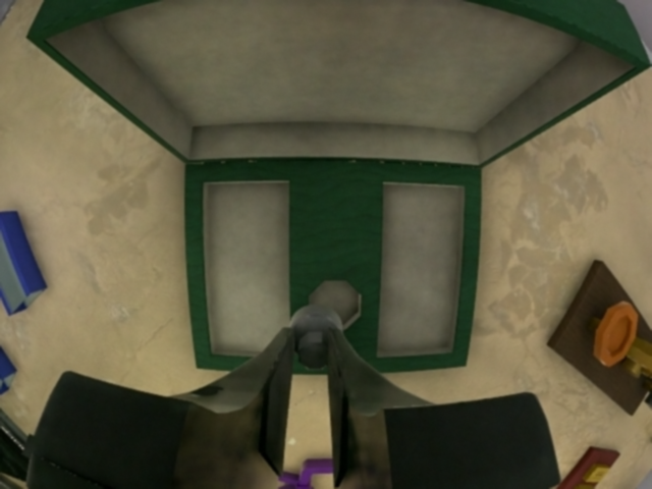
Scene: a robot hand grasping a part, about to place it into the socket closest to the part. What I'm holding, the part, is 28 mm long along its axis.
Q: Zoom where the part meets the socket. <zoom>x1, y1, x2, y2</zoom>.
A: <zoom>220, 250, 370, 400</zoom>
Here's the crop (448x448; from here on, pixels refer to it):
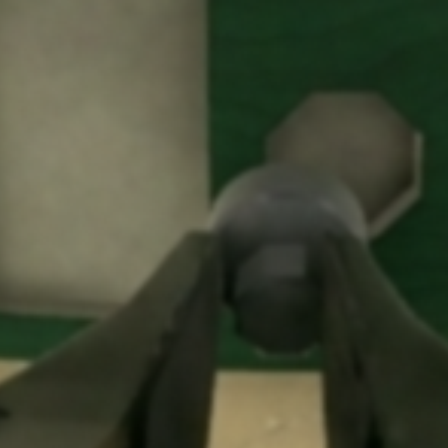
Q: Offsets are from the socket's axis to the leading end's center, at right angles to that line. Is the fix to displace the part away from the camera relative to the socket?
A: No
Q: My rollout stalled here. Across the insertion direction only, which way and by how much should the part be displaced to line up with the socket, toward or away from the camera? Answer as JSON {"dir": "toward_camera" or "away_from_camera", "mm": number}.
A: {"dir": "toward_camera", "mm": 4}
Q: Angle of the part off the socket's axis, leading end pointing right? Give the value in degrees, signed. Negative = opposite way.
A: 1
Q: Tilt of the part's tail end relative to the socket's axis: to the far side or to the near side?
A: Far side
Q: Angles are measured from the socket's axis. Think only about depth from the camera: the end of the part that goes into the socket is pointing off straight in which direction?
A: Toward the camera
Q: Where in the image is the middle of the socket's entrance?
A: (344, 168)
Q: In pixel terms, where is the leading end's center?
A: (287, 230)
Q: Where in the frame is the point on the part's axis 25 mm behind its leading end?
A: (284, 310)
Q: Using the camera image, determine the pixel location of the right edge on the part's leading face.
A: (364, 225)
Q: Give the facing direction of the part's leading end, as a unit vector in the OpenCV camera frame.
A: [-0.01, -0.23, 0.97]
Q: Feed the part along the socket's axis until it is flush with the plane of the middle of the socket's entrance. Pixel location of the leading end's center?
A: (287, 190)
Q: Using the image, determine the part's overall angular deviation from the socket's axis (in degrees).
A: 7°
